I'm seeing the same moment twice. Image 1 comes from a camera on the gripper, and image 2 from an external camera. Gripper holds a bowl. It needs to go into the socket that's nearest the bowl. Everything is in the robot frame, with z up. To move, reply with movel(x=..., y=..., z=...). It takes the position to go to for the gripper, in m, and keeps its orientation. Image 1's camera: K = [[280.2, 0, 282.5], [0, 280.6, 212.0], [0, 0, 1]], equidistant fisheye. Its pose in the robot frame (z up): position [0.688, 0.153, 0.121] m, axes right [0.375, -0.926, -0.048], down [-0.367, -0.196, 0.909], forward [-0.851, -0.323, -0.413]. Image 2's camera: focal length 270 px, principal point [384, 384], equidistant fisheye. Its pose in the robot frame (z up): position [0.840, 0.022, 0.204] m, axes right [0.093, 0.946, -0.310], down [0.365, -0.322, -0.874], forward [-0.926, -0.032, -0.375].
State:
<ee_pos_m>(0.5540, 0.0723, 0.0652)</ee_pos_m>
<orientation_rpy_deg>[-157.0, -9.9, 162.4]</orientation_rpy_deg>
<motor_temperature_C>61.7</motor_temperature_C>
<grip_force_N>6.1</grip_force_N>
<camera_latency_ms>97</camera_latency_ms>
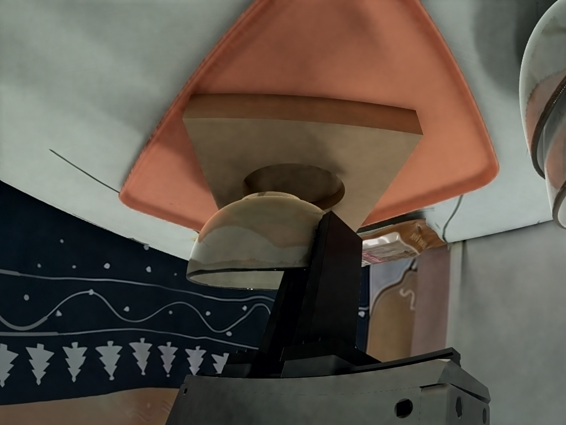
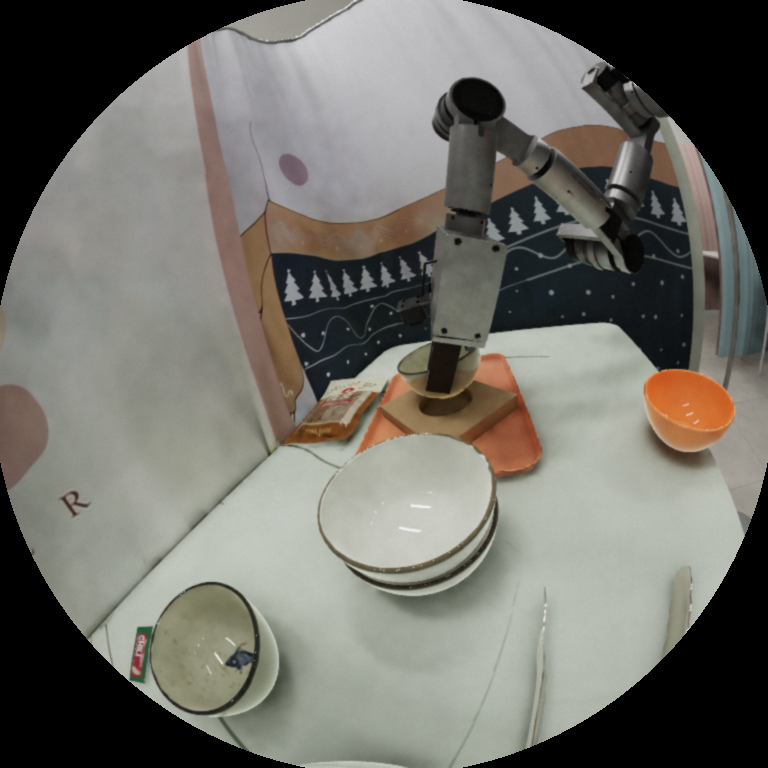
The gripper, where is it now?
(0.5540, 0.0723, 0.0652)

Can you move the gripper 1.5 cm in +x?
movel(x=0.5690, y=0.0723, z=0.0652)
